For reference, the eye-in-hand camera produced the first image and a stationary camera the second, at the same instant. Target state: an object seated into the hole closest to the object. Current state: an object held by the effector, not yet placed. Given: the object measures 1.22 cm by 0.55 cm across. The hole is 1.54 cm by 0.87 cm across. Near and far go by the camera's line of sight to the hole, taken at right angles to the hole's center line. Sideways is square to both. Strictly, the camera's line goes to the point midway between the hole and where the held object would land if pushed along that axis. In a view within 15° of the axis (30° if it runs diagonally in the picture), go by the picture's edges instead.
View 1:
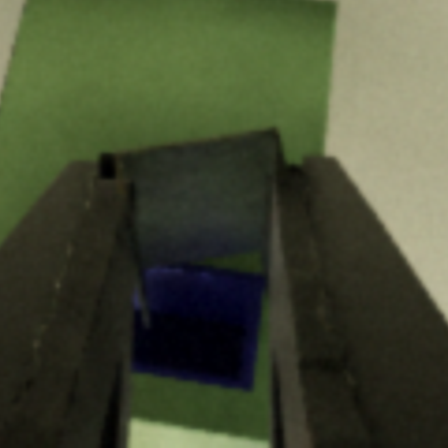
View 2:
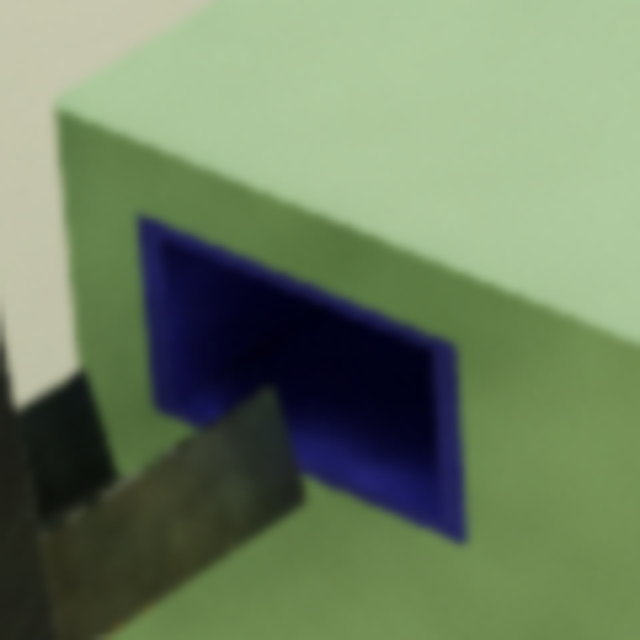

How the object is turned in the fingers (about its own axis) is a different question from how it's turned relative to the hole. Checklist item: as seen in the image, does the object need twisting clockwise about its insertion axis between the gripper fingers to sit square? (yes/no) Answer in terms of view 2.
Yes

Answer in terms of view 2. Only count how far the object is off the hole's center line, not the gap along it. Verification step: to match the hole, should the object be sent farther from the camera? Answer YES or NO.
NO

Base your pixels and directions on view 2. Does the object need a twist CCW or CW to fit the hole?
It needs a 16.9° twist CW.

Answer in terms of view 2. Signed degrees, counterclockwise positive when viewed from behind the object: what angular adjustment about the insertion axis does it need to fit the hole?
-16.9

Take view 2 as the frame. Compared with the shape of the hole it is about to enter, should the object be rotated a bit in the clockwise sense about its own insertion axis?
Yes
